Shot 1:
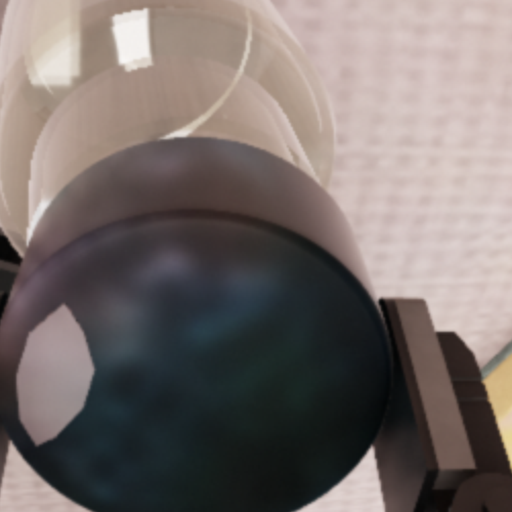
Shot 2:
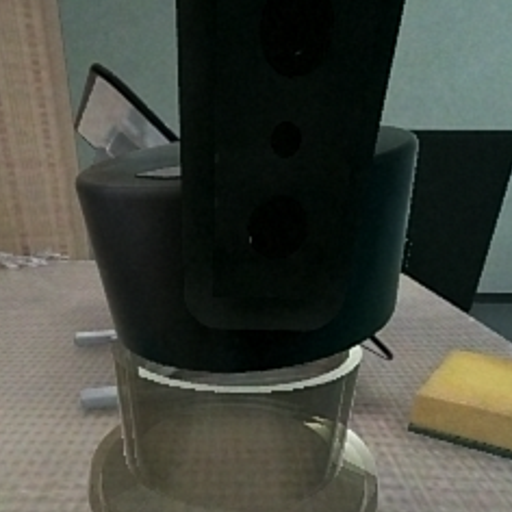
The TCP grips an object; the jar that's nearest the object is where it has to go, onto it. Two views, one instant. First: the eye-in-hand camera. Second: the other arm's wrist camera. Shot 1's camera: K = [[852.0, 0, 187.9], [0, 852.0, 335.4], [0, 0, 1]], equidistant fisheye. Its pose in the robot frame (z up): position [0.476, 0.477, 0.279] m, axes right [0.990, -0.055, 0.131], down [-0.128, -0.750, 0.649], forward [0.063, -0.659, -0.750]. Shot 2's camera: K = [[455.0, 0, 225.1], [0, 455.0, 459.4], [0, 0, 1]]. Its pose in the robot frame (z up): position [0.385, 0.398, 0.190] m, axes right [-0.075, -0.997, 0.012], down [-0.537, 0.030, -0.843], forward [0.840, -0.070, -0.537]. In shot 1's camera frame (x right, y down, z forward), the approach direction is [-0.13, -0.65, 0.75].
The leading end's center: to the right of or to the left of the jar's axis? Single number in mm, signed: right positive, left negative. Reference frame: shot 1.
0.2
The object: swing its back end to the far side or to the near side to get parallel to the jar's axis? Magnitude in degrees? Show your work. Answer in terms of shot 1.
Leading end at (193, 298)
20 mm back along its center line: (192, 366)
If it were straight, that would be at (210, 377)
The difference has a component of 13.2 px to the near side
At about 4.66 px/mm, that's 13.2 / 4.66 = 2.8 mm
Its back end leans asin(2.8 / 20) = 8° that way, so its leading end points to the far side
Final answer: Far side, 8°
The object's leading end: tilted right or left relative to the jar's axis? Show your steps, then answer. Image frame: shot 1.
Leading end at (193, 298)
20 mm back along its center line: (192, 366)
If it were straight, that would be at (210, 377)
The difference has a component of 15.3 px left
At about 6.48 px/mm, that's 15.3 / 6.48 = 2.4 mm
Its back end leans asin(2.4 / 20) = 7° that way, so its leading end points right
Final answer: Right
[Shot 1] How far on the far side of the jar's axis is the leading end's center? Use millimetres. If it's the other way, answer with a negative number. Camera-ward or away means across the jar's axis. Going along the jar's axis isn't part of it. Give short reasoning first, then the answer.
Shot 1: leading end at (193, 298), jar at (182, 256)
Shot 2: leading end at (251, 303), jar at (236, 342)
Let g be the gap along the axis, d the offset away from shot 1's camera, and s the offset to the right in shot 1
s ≈ 0.2 mm
In shot 1 it looks 7.4 mm out along the axis: 0.59 g + 0.81 d = 7.4
In shot 2 it looks 8.2 mm out along the axis: 0.95 g + 0.07 d + 0.3 s = 8.2
Solving: g = 8.3 mm, d = 3.1 mm
Final answer: 3.1
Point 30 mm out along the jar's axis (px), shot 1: (207, 371)
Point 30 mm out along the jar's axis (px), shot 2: (240, 187)
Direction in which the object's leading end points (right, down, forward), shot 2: [0.10, 0.75, 0.65]
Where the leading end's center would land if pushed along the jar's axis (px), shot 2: (249, 340)
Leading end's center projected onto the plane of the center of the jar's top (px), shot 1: (187, 270)
